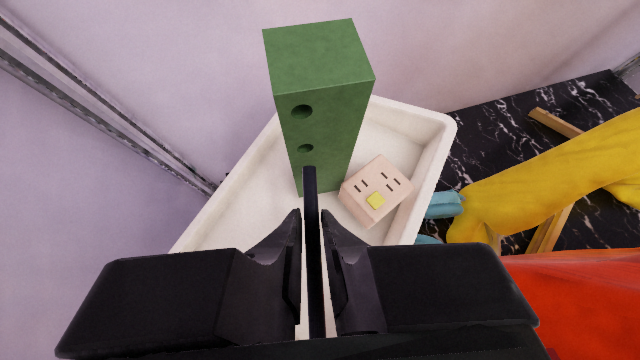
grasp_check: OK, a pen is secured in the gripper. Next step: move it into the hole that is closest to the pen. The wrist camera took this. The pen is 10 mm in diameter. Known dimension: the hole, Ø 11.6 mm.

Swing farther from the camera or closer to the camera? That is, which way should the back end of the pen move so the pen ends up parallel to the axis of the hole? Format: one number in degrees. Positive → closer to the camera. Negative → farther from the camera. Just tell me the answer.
5
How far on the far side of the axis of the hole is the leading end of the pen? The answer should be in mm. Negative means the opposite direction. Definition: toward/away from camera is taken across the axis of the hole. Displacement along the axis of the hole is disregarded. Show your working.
Leading end at [309, 167], hole at [305, 148]
Gap along the axis ≈ 9.3 mm
Pushed straight in, it lands at [306, 156]
Its miss has a component of 8.0 px farther from the camera
Scale that way ≈ 0.7 px/mm
Offset = 8.0 / 0.7 = 11.4 mm
Final answer: 11.4
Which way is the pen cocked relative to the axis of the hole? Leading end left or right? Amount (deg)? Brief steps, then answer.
Leading end at [309, 167]
50 mm back along its center line: [312, 241]
If it were straight, that would be at [324, 238]
The difference has a component of 11.8 px left
At about 1.58 px/mm, that's 11.8 / 1.58 = 7.5 mm
Its back end leans asin(7.5 / 50) = 9° that way, so its leading end points right
Final answer: Right, 9°
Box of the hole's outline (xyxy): [296, 143, 313, 152]
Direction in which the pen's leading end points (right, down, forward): [-0.06, -0.96, 0.29]
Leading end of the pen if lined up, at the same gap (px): [307, 160]
